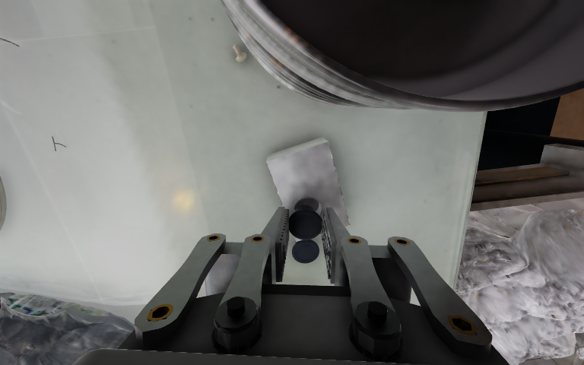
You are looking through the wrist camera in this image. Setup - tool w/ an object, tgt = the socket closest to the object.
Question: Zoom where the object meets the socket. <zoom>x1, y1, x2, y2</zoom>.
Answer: <zoom>260, 170, 360, 270</zoom>
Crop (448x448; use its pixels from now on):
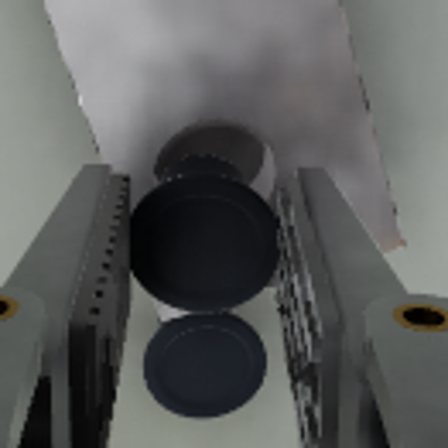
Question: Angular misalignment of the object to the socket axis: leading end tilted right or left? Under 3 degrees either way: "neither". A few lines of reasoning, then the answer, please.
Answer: Leading end at [202, 195]
10 mm back along its center line: [202, 225]
If it were straight, that would be at [209, 223]
The difference has a component of 7.0 px left
At about 6.13 px/mm, that's 7.0 / 6.13 = 1.1 mm
Its rear end leans asin(1.1 / 10) = 6° that way, so its leading end points right
Answer: Right
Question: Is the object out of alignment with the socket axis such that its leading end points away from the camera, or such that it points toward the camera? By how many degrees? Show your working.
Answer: If it were straight, the object would be seen about 28° from end-on
It's seen about 29° from end-on
Its rear end leans 29 - 28 = 1° away from the camera, so its leading end points toward the camera
Answer: Toward, 1 degree
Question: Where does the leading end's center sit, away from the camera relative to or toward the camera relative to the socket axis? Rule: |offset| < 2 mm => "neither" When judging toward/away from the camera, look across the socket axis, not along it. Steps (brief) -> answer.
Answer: Leading end at [202, 195], socket at [214, 176]
Gap along the axis ≈ 3.2 mm
Pushed straight in, it lands at [200, 187]
Its miss has a component of 7.3 px away from the camera
Scale that way ≈ 5.12 px/mm
Offset = 7.3 / 5.12 = 1.4 mm
Answer: neither
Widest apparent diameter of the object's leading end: 95 px
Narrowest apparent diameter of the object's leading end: 83 px
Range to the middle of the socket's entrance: 17.8 cm
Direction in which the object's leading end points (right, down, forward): [0.05, -0.36, 0.93]
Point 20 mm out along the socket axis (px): [230, 232]
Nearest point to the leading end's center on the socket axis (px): [216, 184]
